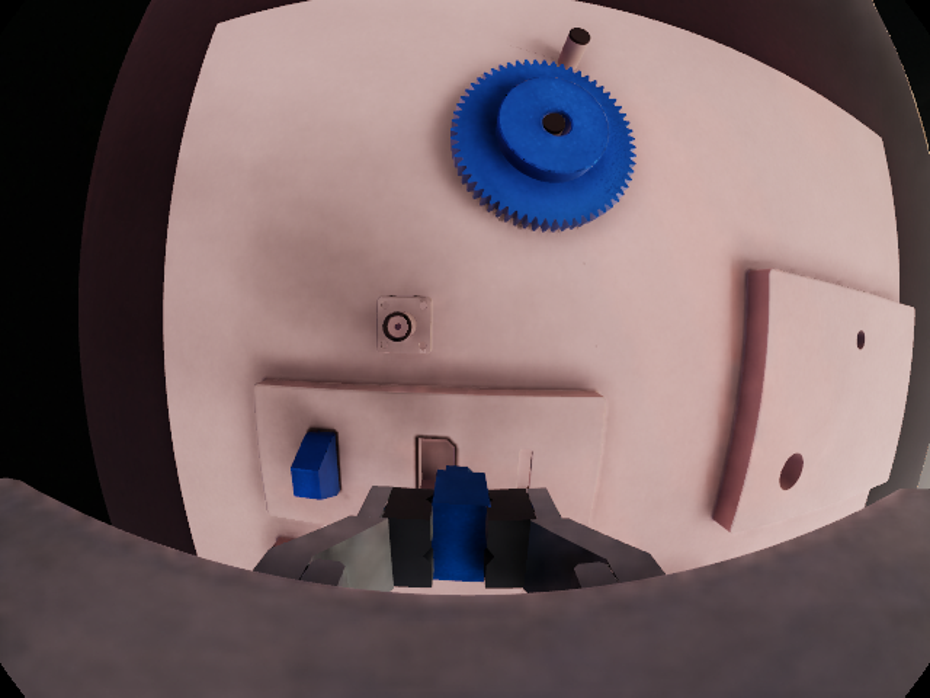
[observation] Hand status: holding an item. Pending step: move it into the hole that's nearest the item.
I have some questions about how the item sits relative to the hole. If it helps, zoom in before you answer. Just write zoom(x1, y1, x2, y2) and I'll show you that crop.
zoom(370, 400, 550, 580)
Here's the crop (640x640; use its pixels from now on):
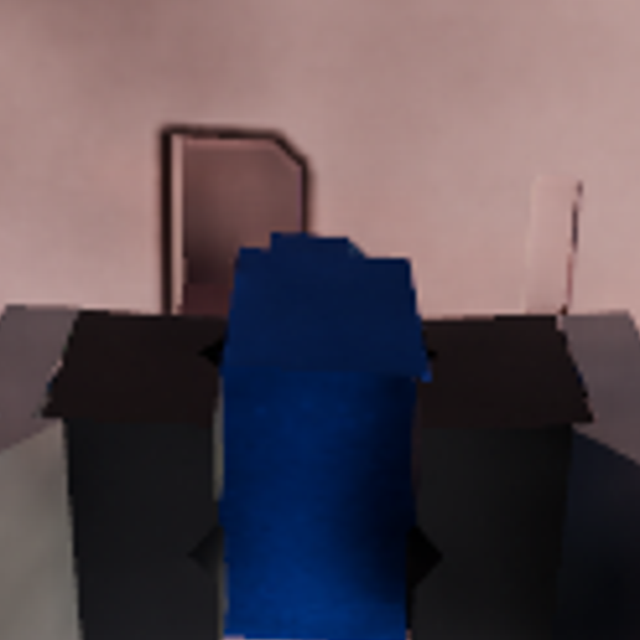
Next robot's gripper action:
Move the item 0.007 m left. Then push it straight in.
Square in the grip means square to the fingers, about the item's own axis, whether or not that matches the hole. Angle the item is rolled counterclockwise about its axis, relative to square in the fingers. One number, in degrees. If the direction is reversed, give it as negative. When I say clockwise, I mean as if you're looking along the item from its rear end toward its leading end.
-3
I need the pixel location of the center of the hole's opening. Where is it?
[235, 243]
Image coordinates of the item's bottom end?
[316, 331]
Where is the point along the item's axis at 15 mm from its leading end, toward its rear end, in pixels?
[315, 431]
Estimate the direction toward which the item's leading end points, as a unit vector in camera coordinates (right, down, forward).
[-0.01, -0.11, 0.99]
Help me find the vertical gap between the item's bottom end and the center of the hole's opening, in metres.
0.018
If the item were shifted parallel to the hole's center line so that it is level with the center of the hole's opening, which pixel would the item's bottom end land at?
[316, 241]
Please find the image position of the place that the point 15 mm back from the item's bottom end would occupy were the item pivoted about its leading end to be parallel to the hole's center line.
[317, 429]
